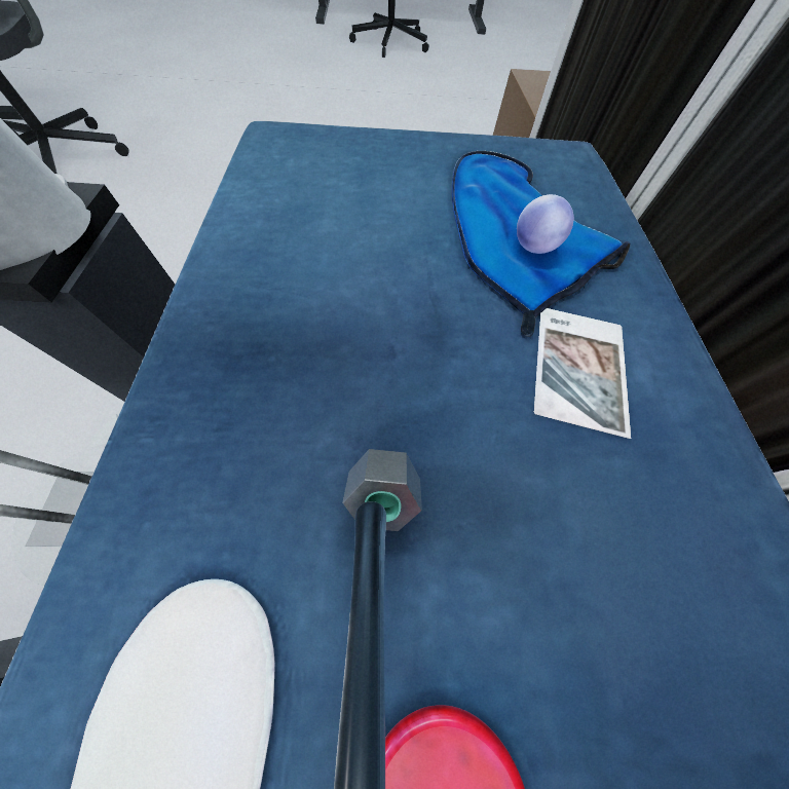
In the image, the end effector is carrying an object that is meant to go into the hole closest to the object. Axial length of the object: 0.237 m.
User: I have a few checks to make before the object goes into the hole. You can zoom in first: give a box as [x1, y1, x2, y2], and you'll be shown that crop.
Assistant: [260, 450, 480, 670]
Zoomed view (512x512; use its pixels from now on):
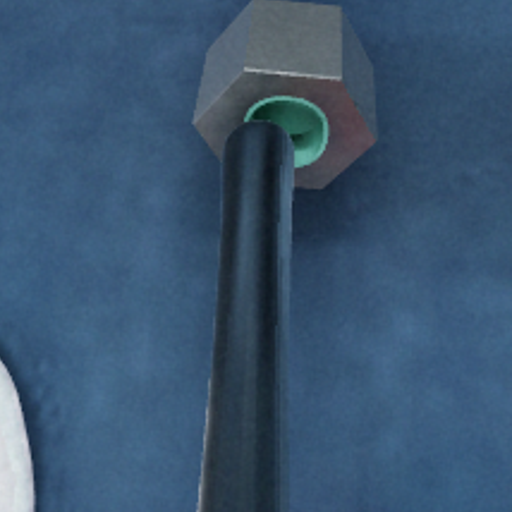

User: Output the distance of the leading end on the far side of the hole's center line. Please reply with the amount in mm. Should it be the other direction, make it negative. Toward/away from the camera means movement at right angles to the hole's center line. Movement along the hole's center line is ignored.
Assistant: +2.1

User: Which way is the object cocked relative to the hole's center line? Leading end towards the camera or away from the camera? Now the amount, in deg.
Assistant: away, 1.5°
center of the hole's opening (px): (285, 133)
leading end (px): (258, 145)
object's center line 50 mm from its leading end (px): (251, 325)
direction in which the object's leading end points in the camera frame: [-0.03, -0.47, 0.88]
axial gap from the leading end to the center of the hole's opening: 3.1 mm
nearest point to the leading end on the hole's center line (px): (284, 142)
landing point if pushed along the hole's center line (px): (259, 136)
